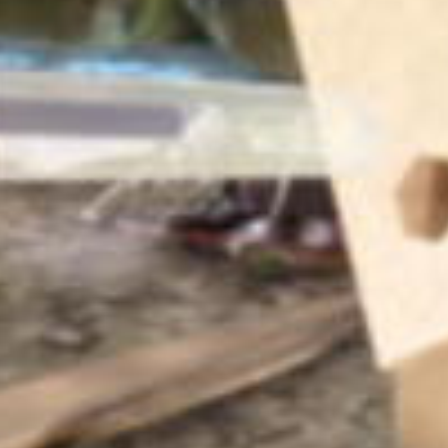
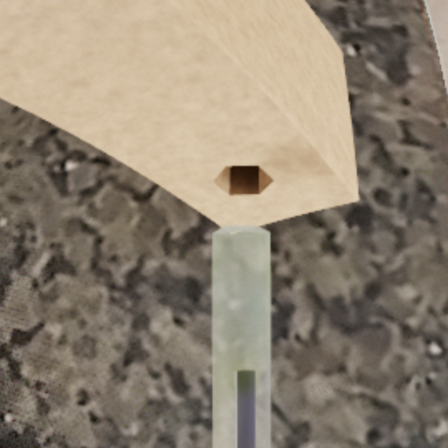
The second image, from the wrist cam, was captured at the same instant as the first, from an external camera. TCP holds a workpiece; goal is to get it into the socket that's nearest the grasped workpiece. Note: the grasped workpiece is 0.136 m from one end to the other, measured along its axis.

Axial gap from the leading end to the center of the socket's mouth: 12.4 mm
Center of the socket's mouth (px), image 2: (243, 180)
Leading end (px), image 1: (350, 132)
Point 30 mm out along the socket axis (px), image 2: (242, 352)
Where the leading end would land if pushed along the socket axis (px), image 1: (435, 159)
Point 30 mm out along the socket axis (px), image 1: (195, 134)
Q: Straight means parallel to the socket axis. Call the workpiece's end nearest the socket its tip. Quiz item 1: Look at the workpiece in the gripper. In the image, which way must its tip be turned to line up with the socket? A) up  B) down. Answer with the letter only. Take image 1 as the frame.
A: B
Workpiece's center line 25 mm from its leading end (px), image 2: (241, 401)
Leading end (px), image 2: (241, 231)
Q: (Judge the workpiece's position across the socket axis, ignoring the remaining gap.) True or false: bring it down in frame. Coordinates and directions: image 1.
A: True
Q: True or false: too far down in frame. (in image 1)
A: False
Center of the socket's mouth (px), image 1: (429, 198)
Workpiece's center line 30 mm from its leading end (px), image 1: (67, 126)
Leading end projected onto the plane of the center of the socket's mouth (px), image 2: (241, 166)
